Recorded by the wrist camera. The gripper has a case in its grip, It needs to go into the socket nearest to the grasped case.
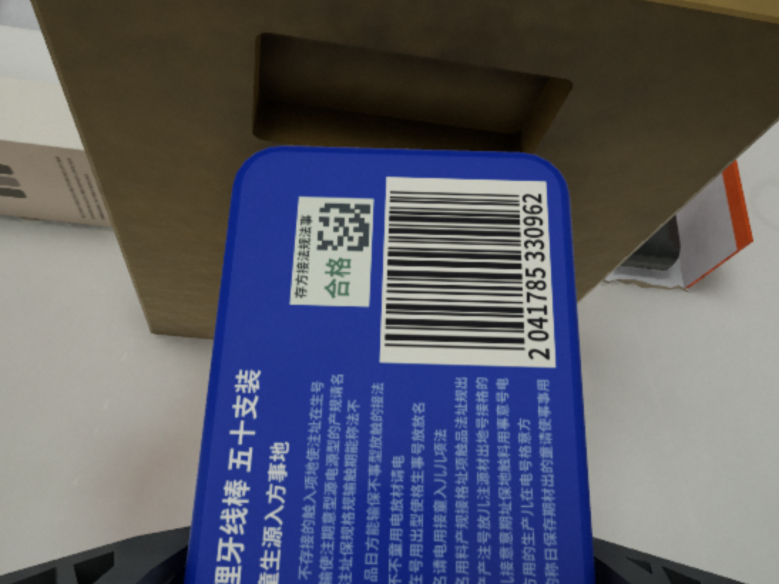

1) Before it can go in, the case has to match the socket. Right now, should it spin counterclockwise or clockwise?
clockwise
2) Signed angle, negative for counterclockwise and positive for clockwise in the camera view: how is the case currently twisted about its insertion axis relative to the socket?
-10°
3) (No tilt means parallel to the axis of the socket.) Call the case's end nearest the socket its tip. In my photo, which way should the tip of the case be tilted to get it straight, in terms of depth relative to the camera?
Away from the camera
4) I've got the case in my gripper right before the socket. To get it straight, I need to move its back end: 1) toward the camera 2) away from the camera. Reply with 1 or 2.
1
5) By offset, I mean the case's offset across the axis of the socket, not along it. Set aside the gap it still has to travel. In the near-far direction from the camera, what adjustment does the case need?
Move it nearer the camera.
